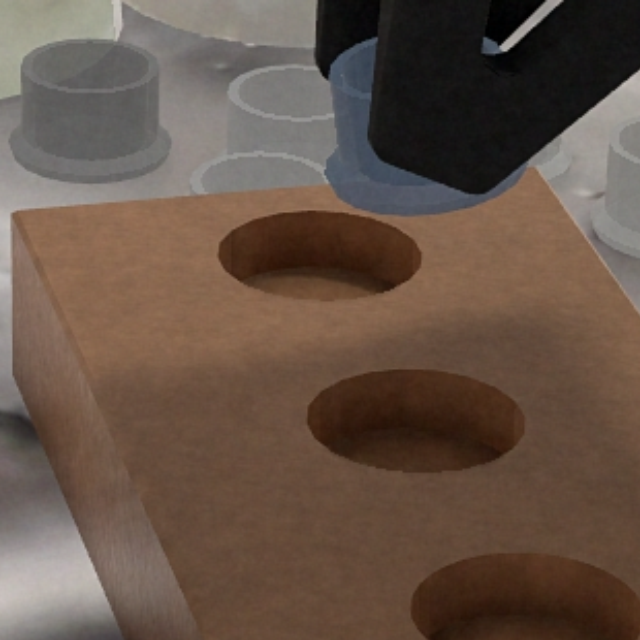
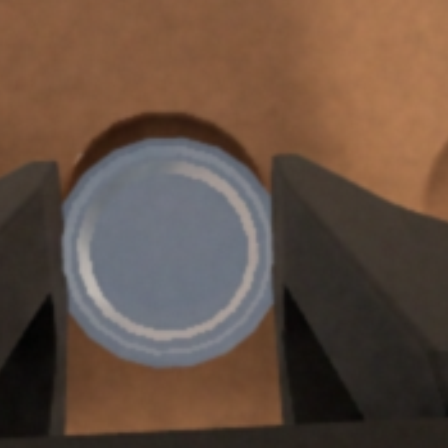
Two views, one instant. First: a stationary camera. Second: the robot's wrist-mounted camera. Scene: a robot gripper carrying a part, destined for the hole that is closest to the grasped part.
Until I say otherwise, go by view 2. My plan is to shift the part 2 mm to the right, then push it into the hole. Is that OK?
Not yet. That move goes the wrong way. Tilt the part's back end 8 degrees toward the bottom of the picture, pivoting on its leading end. Move the part 2 mm to the left. Then slide it straight in.
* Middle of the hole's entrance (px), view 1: (416, 419)
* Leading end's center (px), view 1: (428, 171)
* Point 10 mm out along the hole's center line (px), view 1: (419, 341)
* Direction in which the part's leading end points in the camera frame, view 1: [0.10, 0.86, 0.50]
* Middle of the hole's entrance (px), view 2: (164, 215)
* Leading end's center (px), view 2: (169, 252)
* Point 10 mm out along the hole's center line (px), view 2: (161, 224)
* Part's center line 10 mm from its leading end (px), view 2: (168, 250)
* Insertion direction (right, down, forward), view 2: [-0.08, -0.11, 0.99]
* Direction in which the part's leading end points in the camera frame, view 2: [-0.10, 0.03, 0.99]
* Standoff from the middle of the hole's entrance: 30 mm
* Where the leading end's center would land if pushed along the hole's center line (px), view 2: (177, 221)
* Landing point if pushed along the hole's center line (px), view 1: (418, 412)
